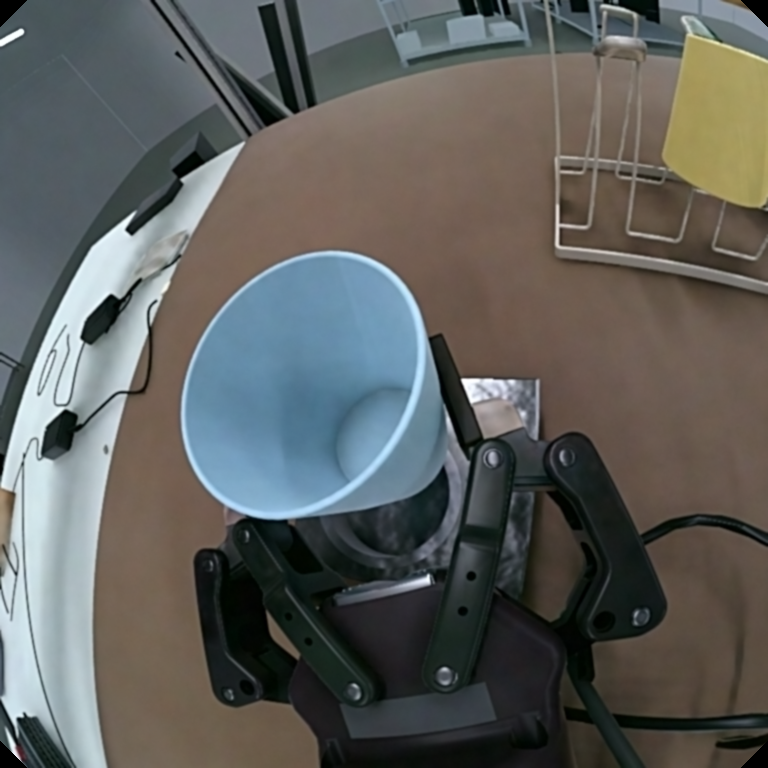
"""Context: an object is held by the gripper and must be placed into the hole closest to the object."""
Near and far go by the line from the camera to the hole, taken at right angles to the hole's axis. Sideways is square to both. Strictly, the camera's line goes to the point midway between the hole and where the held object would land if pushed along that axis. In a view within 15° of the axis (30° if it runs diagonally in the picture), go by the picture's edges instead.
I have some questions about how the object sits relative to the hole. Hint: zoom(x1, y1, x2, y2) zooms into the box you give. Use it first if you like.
zoom(210, 250, 530, 570)
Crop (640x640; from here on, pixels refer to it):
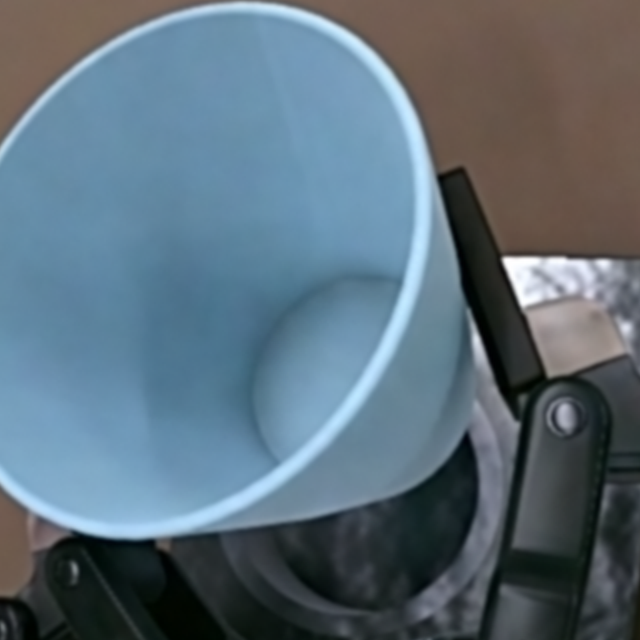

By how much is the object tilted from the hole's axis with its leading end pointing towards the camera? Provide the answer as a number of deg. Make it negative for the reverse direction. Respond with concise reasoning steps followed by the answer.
Leading end at (359,384)
50 mm back along its center line: (261,321)
If it were straight, that would be at (261,305)
The difference has a component of 7.5 px towards the camera
At about 5.04 px/mm, that's 7.5 / 5.04 = 1.5 mm
Its back end leans asin(1.5 / 50) = 2° that way, so its leading end points away from the camera
So: -2

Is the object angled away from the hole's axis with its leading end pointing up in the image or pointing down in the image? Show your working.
Leading end at (359,384)
50 mm back along its center line: (261,321)
If it were straight, that would be at (261,305)
The difference has a component of 14.3 px down in the image
At about 6.04 px/mm, that's 14.3 / 6.04 = 2.4 mm
Its back end leans asin(2.4 / 50) = 3° that way, so its leading end points up in the image
So: Up

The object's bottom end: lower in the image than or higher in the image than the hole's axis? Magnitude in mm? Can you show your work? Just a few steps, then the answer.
Leading end at (359,384), hole at (348,486)
Gap along the axis ≈ 11.1 mm
Pushed straight in, it lands at (374,397)
Its miss has a component of 90.1 px up in the image
Scale that way ≈ 4.21 px/mm
Offset = 90.1 / 4.21 = 21.4 mm
So: 21.4 mm higher

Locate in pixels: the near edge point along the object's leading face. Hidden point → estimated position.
(461,440)

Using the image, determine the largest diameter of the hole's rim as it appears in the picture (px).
254

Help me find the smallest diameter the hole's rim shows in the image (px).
241

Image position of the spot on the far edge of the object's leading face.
(269,334)

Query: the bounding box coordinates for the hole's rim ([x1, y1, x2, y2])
[233, 363, 479, 613]

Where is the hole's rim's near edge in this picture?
(460,553)

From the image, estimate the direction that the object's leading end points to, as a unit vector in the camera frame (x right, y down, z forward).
[0.34, 0.35, 0.87]

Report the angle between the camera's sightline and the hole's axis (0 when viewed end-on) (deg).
21
